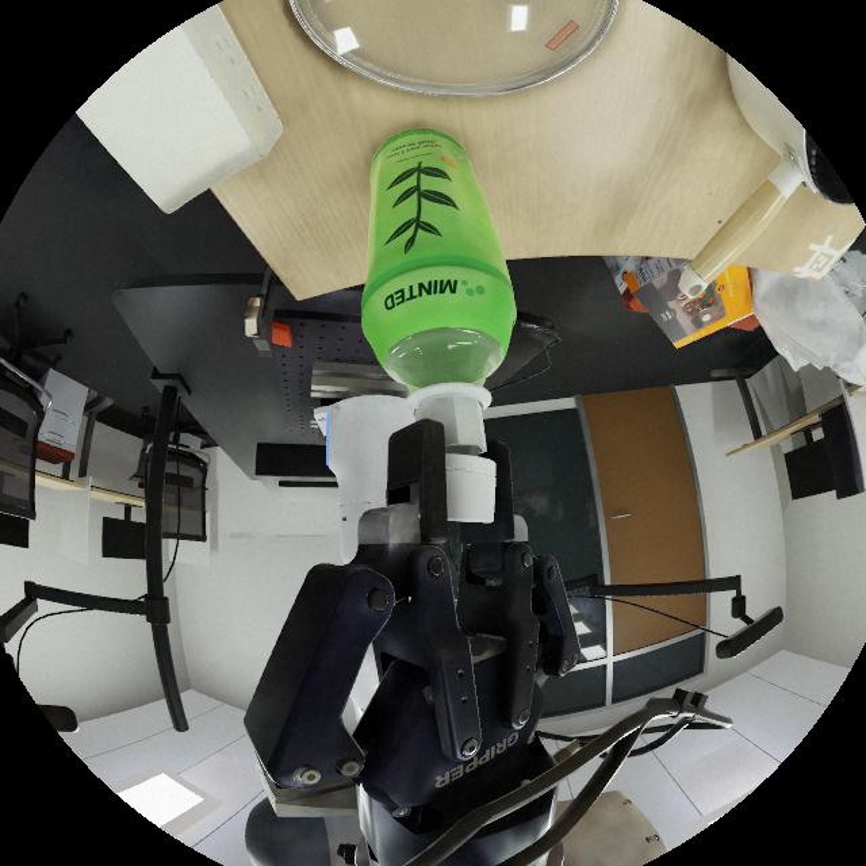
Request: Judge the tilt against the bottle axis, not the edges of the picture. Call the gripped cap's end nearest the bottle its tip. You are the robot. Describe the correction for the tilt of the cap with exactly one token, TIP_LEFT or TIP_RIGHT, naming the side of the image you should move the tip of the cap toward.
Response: TIP_LEFT

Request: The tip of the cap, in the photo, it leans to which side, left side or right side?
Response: right

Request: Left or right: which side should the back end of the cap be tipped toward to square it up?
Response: Right

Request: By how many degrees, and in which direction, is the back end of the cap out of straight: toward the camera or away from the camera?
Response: 2°, away from the camera

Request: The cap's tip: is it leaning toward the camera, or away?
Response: toward

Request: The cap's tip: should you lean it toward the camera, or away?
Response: away
